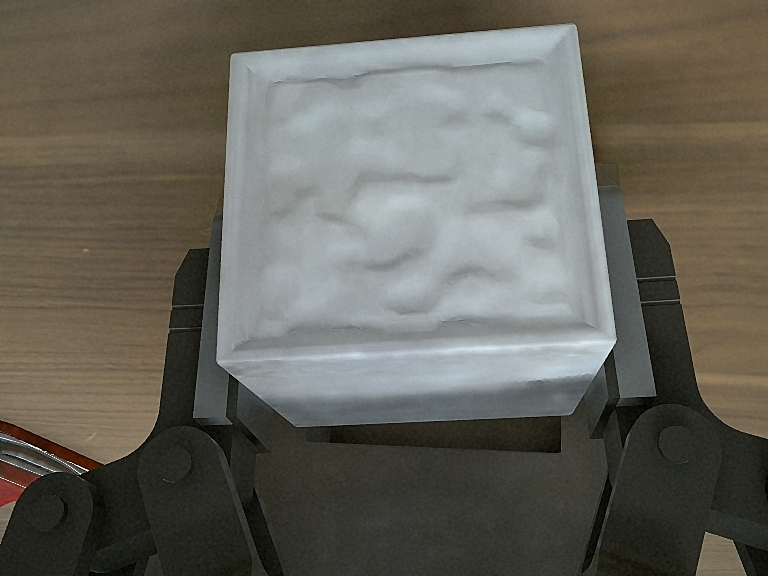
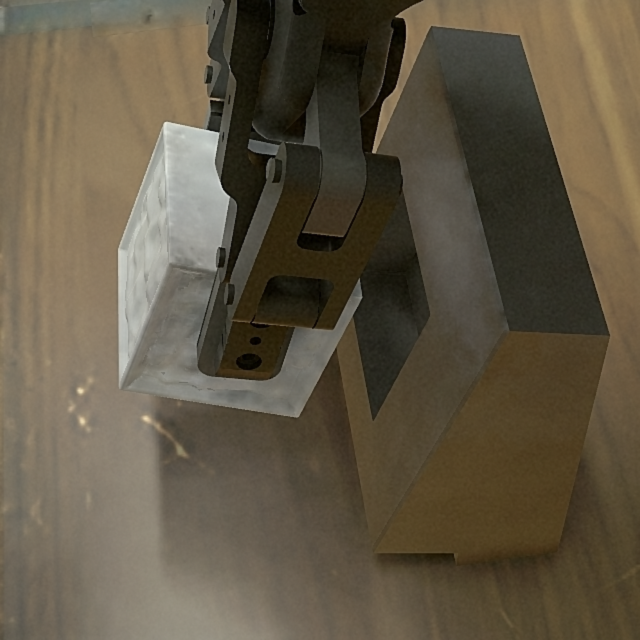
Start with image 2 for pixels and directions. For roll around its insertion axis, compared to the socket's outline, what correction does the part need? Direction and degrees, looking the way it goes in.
Clockwise 5.8°
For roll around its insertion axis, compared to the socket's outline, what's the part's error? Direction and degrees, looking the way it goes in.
Counterclockwise 5.8°
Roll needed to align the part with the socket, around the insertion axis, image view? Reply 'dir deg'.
cw 5.8
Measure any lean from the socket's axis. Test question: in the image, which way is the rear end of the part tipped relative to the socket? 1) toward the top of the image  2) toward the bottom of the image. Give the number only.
1
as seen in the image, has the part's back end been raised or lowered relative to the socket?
it's been raised.
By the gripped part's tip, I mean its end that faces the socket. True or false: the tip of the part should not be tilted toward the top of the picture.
False
